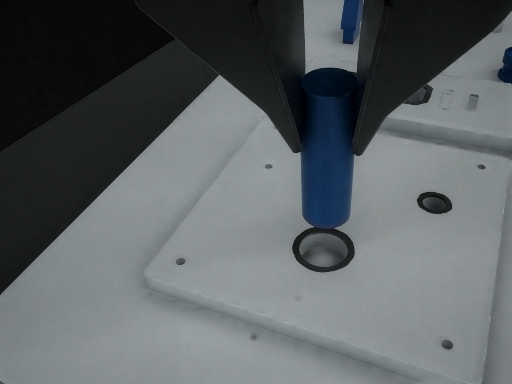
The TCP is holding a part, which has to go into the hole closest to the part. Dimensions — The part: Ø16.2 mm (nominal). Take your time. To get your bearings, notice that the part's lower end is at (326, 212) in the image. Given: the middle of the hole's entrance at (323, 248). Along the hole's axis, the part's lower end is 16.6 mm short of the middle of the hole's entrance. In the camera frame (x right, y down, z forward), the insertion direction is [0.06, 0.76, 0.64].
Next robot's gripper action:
Swing the part's rear end 2.6° farther from the camera, pivoting on its leading end. Move the part 0.0009 m closer to the camera. Then slide it straight in.
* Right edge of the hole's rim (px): (348, 249)
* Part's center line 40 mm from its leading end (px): (328, 112)
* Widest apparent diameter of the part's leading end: 49 px
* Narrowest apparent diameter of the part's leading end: 34 px
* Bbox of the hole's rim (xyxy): [299, 231, 347, 267]
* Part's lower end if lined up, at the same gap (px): (324, 214)
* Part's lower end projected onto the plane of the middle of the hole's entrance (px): (324, 246)
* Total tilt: 2.7°
